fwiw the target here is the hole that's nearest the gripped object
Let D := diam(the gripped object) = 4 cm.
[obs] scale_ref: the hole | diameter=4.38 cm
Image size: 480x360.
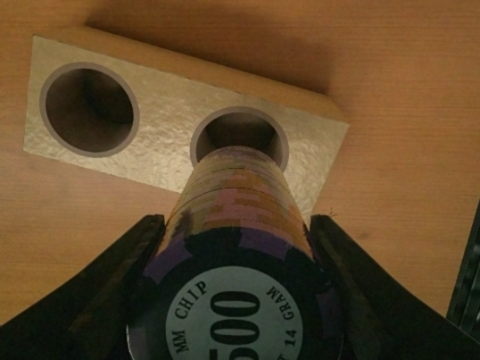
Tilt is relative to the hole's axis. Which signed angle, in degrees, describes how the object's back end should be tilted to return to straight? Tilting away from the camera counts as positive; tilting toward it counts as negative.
+13°
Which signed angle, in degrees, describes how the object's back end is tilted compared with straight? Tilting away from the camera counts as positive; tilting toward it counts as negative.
-13°
